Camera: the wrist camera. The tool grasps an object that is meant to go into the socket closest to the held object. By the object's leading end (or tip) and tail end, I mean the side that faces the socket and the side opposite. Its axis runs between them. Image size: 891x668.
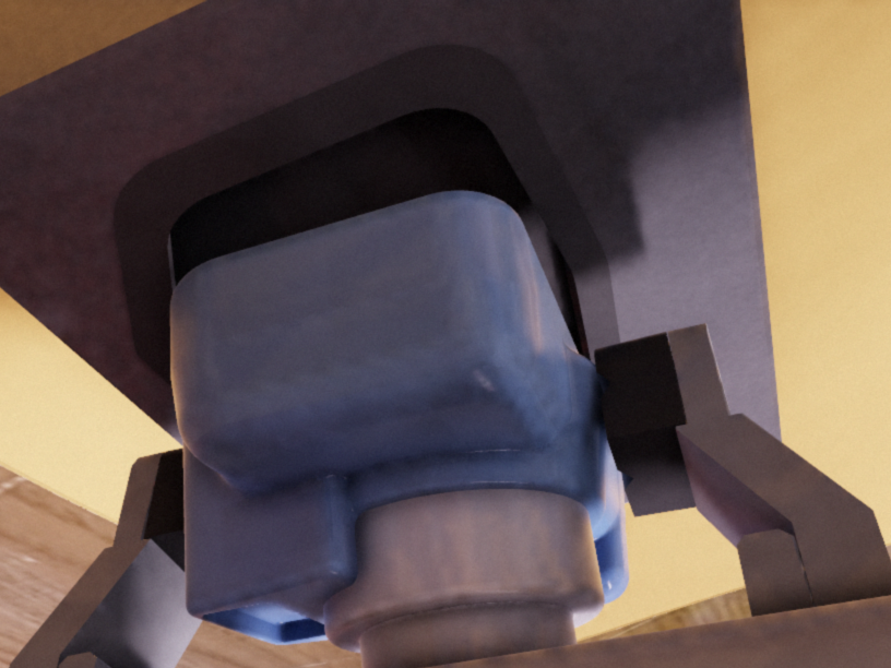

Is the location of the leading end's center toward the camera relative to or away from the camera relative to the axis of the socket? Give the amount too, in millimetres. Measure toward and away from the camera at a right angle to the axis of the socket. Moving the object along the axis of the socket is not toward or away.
Toward, 5.6 mm
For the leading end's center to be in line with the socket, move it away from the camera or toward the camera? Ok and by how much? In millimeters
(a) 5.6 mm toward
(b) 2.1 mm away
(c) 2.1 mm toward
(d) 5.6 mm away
d
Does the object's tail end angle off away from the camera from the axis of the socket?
Yes
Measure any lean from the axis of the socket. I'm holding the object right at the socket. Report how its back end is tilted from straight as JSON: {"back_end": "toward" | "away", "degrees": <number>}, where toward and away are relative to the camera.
{"back_end": "away", "degrees": 10}
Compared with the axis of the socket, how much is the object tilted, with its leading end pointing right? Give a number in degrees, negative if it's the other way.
4
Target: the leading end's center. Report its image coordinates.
x=407, y=368
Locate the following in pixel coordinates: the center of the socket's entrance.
x=401, y=354
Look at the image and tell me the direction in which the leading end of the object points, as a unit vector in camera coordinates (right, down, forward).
[-0.10, -0.91, 0.40]
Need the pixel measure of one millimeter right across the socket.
6.4
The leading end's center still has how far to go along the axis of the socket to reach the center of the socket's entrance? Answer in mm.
7.1 mm
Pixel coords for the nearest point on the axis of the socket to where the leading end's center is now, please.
x=409, y=390
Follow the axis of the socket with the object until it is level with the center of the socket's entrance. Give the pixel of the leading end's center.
x=400, y=331
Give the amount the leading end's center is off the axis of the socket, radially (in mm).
5.6 mm
